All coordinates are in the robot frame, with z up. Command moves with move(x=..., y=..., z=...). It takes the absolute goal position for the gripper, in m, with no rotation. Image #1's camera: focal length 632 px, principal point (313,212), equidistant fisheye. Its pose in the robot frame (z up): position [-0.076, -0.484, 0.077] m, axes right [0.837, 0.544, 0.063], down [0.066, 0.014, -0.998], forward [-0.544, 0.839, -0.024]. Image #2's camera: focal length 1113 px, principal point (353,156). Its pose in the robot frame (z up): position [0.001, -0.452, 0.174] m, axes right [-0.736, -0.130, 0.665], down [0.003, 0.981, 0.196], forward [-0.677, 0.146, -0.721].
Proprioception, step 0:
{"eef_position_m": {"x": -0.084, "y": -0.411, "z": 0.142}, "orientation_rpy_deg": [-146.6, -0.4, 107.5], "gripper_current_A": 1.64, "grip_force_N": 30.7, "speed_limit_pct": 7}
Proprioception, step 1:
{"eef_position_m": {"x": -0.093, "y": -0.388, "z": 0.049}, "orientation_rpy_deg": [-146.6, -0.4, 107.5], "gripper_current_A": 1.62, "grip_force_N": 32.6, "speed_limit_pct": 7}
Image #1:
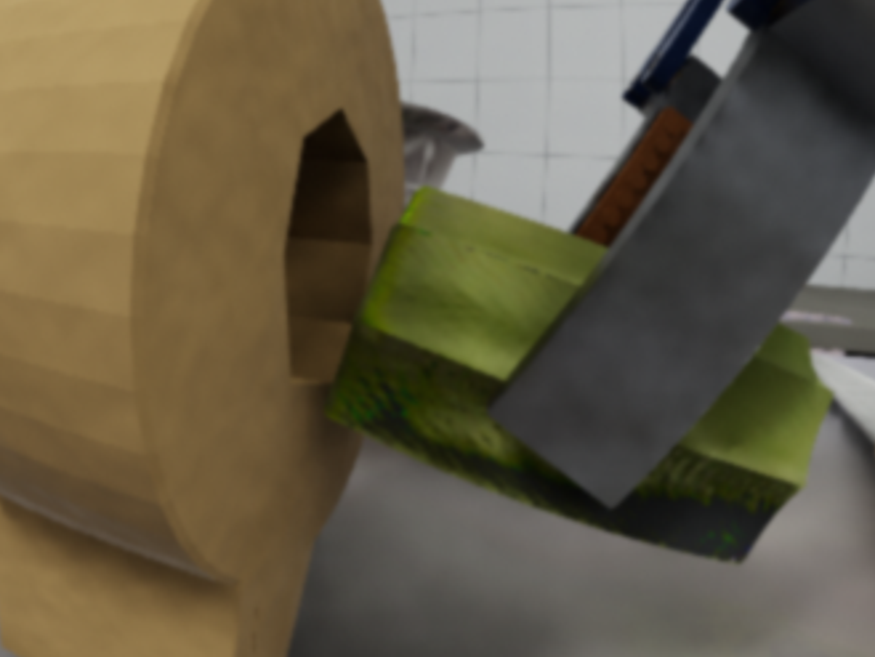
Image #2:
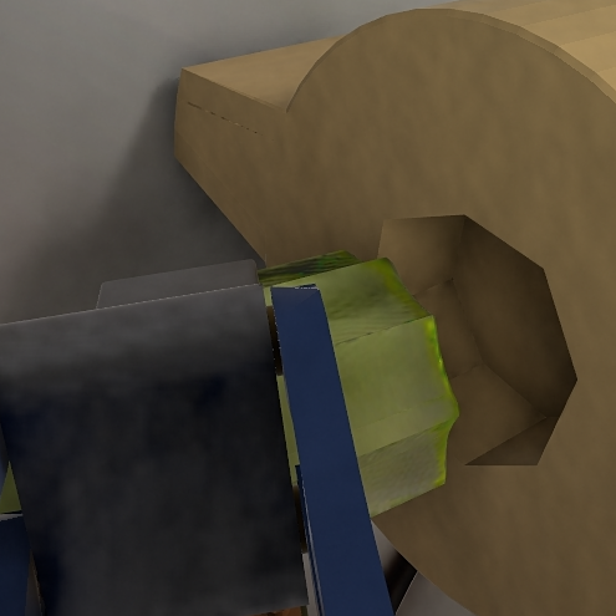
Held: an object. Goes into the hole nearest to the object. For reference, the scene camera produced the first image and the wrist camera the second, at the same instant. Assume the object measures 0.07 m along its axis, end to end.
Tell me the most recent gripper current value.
1.62 A
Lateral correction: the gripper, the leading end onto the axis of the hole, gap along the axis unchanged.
move(x=-0.092, y=-0.392, z=0.057)
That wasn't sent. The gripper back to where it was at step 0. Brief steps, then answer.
Now at {"x": -0.093, "y": -0.388, "z": 0.049}
Move by {"x": 0.009, "y": -0.023, "z": 0.093}
x: -0.093 + 0.009 = -0.084
y: -0.388 - 0.023 = -0.411
z: 0.049 + 0.093 = 0.142
So: move(x=-0.084, y=-0.411, z=0.142)
